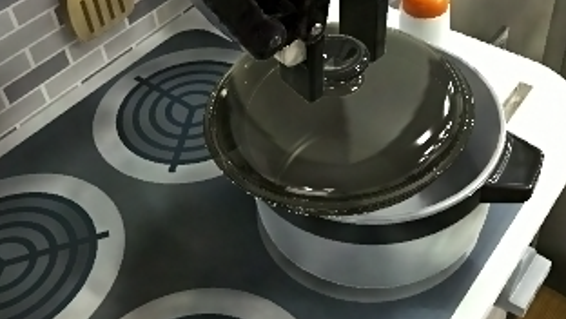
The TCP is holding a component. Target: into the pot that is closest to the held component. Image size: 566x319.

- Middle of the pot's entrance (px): (372, 113)
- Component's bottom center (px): (339, 120)
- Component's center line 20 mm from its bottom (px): (336, 87)
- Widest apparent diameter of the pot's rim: 254 px
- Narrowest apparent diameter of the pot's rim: 178 px
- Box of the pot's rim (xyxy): [246, 36, 499, 214]
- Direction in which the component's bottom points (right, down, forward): [0.06, 0.77, 0.64]
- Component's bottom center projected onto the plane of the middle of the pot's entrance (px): (340, 132)
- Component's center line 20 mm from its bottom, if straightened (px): (338, 87)
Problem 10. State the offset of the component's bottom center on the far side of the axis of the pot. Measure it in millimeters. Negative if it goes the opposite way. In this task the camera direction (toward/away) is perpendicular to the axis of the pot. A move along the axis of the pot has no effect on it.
-11.8
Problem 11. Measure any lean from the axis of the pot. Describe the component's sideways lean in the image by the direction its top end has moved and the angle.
Left, 2°
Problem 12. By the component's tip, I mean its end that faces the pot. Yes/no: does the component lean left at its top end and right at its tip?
yes
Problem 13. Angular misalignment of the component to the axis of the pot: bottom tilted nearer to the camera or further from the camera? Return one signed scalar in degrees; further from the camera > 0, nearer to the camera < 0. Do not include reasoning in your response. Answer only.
-1
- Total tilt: 2°
